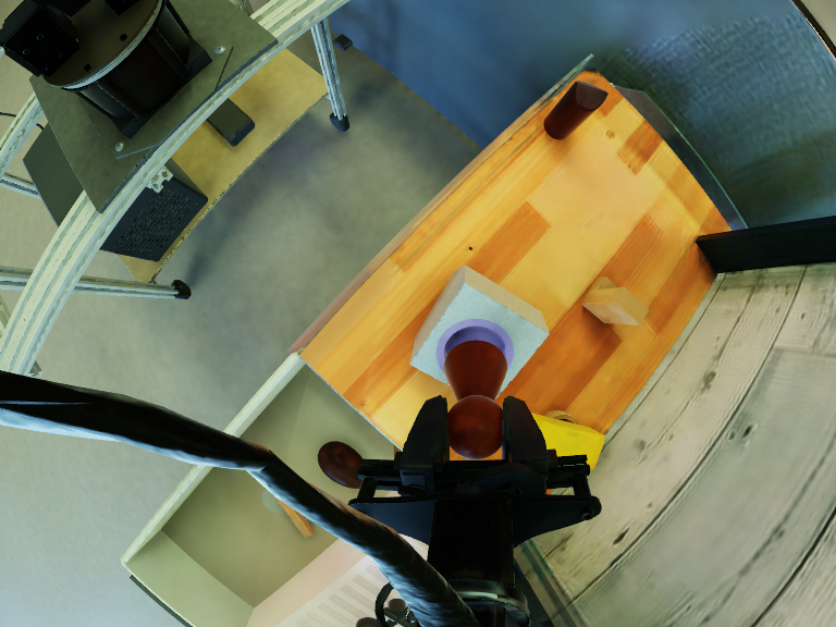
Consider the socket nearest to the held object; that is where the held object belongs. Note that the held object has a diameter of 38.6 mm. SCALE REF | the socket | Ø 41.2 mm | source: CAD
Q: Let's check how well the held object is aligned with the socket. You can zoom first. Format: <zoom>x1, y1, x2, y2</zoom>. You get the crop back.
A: <zoom>330, 260, 570, 500</zoom>
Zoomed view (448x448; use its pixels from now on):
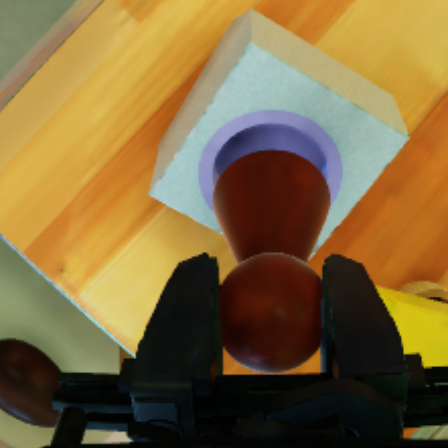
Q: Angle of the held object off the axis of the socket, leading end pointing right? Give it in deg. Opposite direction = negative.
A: 1
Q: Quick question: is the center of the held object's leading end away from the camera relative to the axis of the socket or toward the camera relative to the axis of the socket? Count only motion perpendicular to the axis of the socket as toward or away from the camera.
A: toward
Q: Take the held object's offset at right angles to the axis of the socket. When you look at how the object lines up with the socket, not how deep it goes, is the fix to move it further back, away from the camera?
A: Yes
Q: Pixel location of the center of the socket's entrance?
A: (270, 175)
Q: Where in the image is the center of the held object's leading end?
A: (271, 200)
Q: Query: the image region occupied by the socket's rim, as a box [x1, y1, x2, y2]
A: [212, 123, 328, 224]
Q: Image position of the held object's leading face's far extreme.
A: (273, 248)
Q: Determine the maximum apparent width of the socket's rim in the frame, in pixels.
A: 116 px
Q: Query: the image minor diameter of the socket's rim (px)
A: 100 px
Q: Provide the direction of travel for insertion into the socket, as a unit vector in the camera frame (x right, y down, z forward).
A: [0.10, -0.41, 0.91]
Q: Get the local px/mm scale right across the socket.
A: 2.8
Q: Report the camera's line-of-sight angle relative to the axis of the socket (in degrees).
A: 30 deg
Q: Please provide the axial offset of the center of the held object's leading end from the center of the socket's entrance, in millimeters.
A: 21.9 mm
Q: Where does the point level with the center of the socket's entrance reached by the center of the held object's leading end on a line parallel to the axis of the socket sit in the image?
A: (270, 167)
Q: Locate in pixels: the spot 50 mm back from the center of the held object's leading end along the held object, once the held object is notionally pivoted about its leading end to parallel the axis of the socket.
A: (274, 298)
